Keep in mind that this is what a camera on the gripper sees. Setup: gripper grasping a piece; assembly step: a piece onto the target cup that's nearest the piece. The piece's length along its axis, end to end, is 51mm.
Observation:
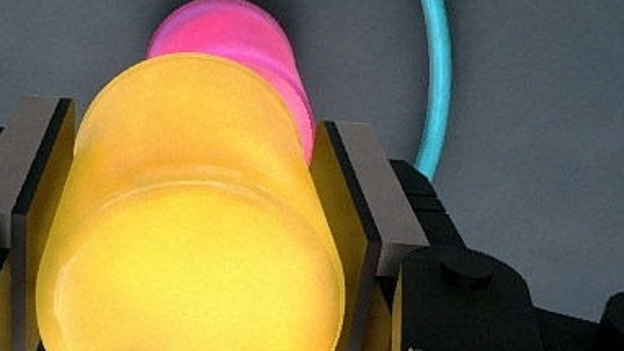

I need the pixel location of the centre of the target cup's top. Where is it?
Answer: (230, 142)
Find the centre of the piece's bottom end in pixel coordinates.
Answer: (189, 165)
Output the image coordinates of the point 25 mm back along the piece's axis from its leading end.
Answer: (190, 223)
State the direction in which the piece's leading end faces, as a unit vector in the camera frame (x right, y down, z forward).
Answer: [-0.04, -0.33, 0.94]
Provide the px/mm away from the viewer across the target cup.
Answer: 5.9
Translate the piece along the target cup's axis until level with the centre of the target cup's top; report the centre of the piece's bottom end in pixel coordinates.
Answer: (189, 163)
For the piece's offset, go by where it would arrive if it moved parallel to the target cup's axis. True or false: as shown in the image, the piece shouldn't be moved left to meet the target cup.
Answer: True
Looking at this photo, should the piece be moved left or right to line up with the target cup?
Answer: It should be moved right.
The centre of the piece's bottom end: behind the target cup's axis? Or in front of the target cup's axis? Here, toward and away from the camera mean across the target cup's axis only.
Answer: behind
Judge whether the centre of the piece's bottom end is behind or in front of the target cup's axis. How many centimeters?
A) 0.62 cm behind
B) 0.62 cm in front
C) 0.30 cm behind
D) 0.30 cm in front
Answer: C
